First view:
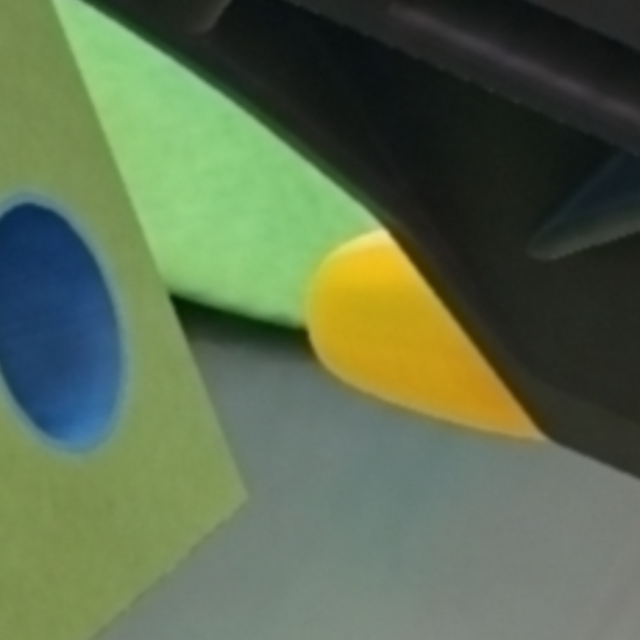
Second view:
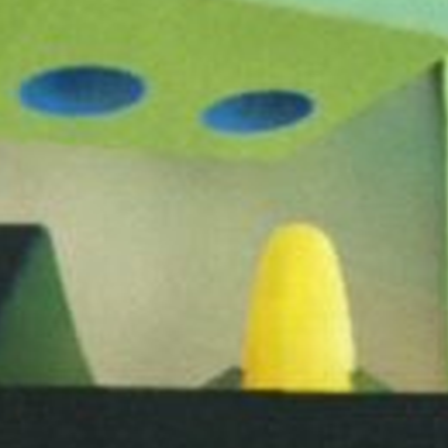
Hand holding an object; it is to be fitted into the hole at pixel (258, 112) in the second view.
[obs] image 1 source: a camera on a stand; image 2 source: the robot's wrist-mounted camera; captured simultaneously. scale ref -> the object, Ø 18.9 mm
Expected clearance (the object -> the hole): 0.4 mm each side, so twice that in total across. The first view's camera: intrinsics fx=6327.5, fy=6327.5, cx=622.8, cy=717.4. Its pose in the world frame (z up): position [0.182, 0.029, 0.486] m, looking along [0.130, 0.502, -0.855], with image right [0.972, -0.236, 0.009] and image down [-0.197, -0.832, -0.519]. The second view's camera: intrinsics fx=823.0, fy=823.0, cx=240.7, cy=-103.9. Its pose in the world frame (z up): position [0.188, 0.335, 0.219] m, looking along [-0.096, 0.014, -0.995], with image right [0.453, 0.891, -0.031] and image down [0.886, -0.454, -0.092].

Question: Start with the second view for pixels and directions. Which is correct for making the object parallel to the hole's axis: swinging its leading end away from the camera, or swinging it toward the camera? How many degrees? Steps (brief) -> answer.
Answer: If it were straight, the object would be seen about 77° from end-on
It's seen about 91° from end-on
Its back end leans 91 - 77 = 14° away from the camera, so its leading end points toward the camera
So: 14° away
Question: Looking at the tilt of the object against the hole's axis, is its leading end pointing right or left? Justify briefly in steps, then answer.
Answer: Leading end at (299, 224)
20 mm back along its center line: (297, 349)
If it were straight, that would be at (316, 349)
The difference has a component of 18.7 px left
At about 5.93 px/mm, that's 18.7 / 5.93 = 3.2 mm
Its back end leans asin(3.2 / 20) = 9° that way, so its leading end points right
So: right
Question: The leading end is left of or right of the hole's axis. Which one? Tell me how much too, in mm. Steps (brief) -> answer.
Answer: Leading end at (299, 224), hole at (258, 112)
Gap along the axis ≈ 17.3 mm
Pushed straight in, it lands at (286, 130)
Its miss has a component of 25.1 px right
Scale that way ≈ 5.37 px/mm
Offset = 25.1 / 5.37 = 4.7 mm
So: 4.7 mm right
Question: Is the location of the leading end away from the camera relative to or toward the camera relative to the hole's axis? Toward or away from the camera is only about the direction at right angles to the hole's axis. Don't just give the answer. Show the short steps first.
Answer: The second view: leading end at (299, 224), hole at (258, 112)
The first view: leading end at (315, 308), hole at (52, 323)
Let g be the gap along the axis, d the offset away from the second view's camera, and s the offset to the right in the second view
s ≈ 4.7 mm
In the second view it looks 20.1 mm out along the axis: 0.94 g + 0.35 d - 0.01 s = 20.1
In the first view it looks 4.1 mm across the axis (down is positive): 0.67 d - 0.74 s = 4.1
Solving: g = 17.2 mm, d = 11.3 mm
So: away
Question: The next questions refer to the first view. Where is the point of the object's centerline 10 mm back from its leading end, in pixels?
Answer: (429, 315)
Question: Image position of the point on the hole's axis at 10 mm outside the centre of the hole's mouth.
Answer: (156, 296)
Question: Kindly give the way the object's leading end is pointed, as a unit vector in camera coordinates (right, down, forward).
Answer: [-0.93, -0.08, 0.35]
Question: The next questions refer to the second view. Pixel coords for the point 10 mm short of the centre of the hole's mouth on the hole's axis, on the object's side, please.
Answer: (265, 167)
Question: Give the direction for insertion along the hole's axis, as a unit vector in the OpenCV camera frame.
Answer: [-0.11, -0.81, 0.58]
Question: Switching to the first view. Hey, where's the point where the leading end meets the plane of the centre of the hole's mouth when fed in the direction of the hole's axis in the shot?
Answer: (137, 353)
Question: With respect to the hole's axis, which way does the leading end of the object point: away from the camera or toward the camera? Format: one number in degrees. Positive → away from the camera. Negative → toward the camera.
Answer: -4
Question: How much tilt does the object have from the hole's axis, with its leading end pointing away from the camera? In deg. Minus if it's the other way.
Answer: -4
